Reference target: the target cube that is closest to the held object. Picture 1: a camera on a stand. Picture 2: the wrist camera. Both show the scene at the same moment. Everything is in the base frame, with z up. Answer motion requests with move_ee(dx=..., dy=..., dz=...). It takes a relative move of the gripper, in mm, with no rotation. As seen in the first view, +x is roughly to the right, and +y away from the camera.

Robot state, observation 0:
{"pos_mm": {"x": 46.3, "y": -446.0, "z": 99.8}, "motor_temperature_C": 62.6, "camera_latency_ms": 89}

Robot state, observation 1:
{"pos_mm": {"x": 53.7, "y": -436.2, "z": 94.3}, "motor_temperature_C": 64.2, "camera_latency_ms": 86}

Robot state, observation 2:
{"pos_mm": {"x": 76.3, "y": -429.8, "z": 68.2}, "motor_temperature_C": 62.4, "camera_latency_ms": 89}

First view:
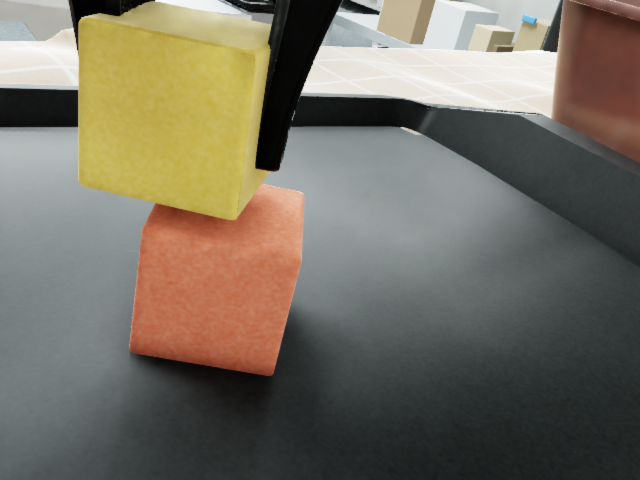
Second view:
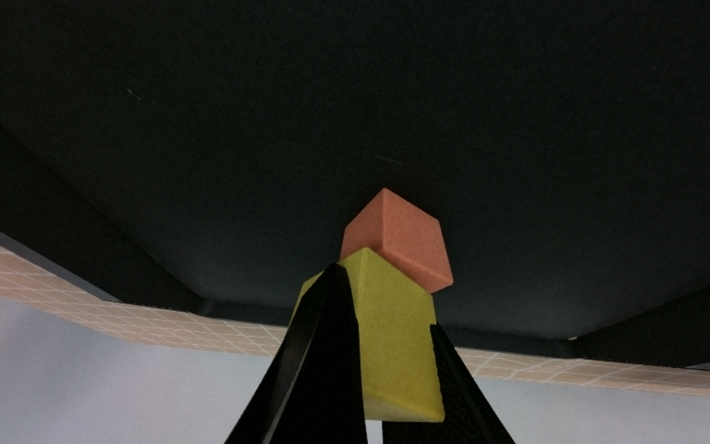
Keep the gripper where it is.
move_ee(dx=0.0, dy=0.0, dz=0.0)

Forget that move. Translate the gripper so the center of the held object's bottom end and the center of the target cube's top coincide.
move_ee(dx=11.7, dy=-0.6, dz=-5.1)
